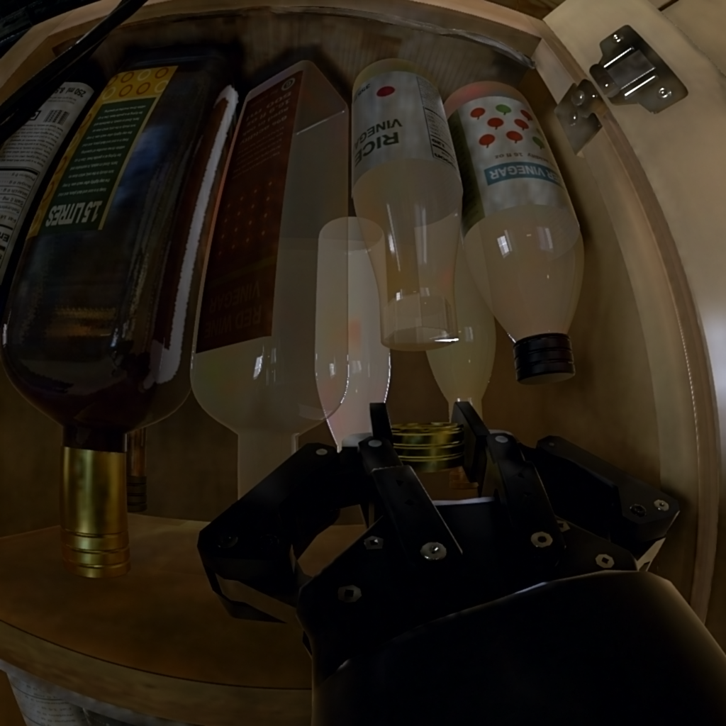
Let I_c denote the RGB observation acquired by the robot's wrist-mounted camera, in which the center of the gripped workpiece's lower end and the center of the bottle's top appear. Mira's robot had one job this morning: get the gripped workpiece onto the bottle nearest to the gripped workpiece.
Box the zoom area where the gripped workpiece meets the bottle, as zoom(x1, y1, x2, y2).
zoom(310, 290, 500, 480)
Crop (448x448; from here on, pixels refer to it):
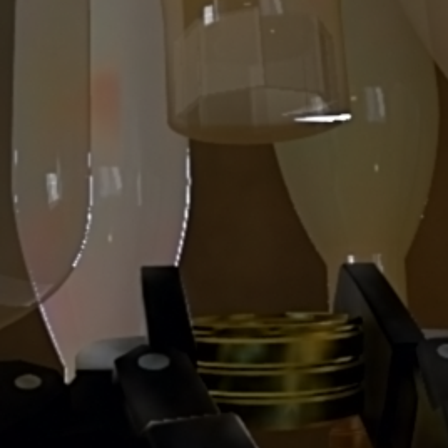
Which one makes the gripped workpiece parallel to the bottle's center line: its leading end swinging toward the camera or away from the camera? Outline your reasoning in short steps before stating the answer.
If it were straight, the gripped workpiece would be seen about 86° from end-on
It's seen about 94° from end-on
Its tail end leans 94 - 86 = 8° away from the camera, so its leading end points toward the camera
=> Away
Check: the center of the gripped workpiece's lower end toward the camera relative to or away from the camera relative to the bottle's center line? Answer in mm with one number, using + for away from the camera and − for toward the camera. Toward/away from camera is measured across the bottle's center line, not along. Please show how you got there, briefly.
Leading end at [270, 318], bottle at [259, 118]
Gap along the axis ≈ 33.6 mm
Pushed straight on, it lands at [261, 142]
Its miss has a component of 23.1 px away from the camera
Scale that way ≈ 1.56 px/mm
Offset = 23.1 / 1.56 = 14.8 mm
=> 14.8
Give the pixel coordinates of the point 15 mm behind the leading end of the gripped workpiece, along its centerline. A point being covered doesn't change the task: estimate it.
[271, 399]
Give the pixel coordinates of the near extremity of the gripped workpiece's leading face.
[270, 325]
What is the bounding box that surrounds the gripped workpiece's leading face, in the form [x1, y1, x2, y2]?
[177, 312, 363, 326]
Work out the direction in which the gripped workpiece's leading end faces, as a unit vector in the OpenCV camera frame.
[-0.02, -0.99, 0.11]
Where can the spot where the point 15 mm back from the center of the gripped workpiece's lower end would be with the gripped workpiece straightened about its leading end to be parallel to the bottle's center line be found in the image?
[272, 400]
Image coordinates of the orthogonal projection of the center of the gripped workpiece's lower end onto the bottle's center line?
[269, 312]
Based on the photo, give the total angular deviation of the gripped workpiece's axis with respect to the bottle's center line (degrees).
8°
